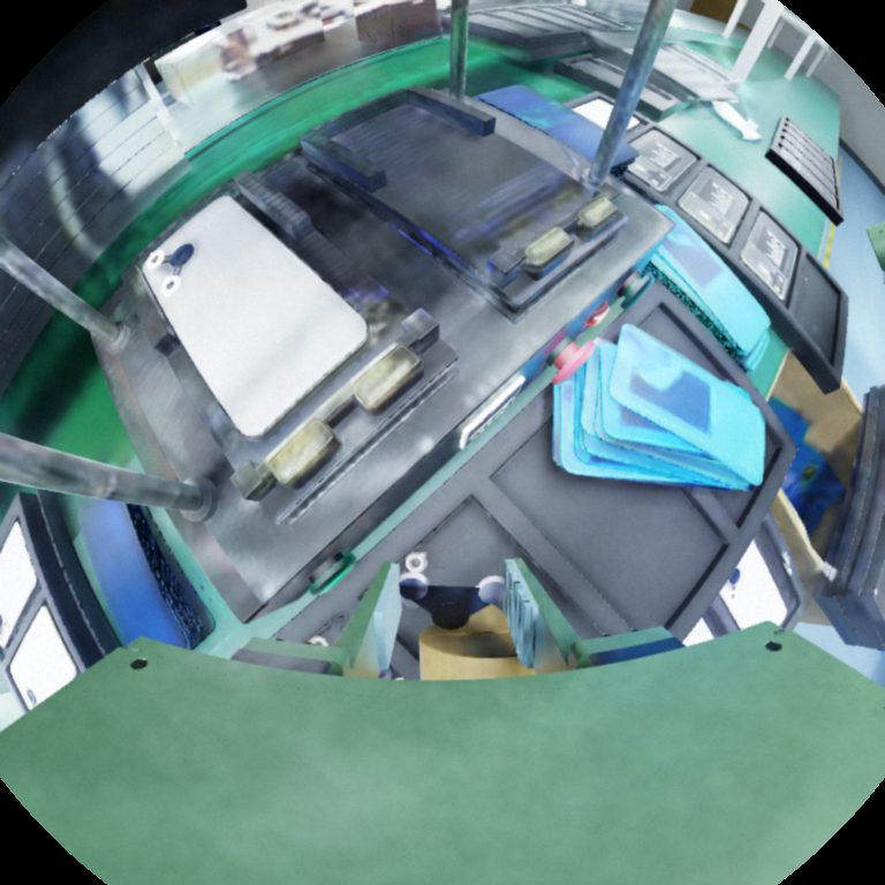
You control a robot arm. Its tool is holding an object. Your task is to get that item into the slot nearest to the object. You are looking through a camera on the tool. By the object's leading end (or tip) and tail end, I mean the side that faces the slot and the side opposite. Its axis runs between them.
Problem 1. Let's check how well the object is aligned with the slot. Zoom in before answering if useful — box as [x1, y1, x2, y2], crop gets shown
[330, 440, 680, 790]
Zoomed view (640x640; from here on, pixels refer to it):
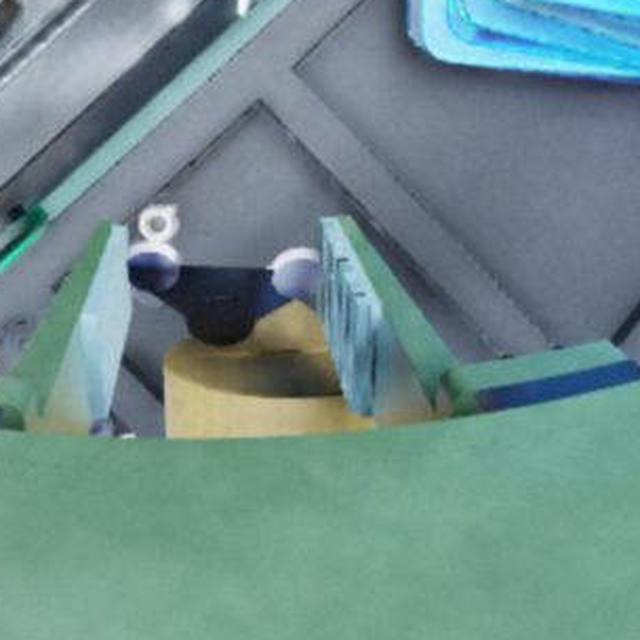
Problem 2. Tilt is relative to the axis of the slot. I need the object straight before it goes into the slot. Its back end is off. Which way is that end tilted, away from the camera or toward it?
Toward the camera.
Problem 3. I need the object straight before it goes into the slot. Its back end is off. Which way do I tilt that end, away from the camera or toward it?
Away from the camera.
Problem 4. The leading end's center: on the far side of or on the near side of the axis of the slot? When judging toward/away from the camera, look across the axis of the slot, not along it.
near side
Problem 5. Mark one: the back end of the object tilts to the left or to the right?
right
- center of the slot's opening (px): [302, 350]
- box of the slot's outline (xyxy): [215, 341, 389, 357]
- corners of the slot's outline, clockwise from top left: [215, 352], [385, 341], [389, 345], [215, 357]
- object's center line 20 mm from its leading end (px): [224, 285]
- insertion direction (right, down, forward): [0.03, 0.98, -0.22]
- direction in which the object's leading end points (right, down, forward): [-0.07, 0.96, 0.29]
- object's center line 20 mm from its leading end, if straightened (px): [216, 268]
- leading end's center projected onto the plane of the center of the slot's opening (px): [218, 357]
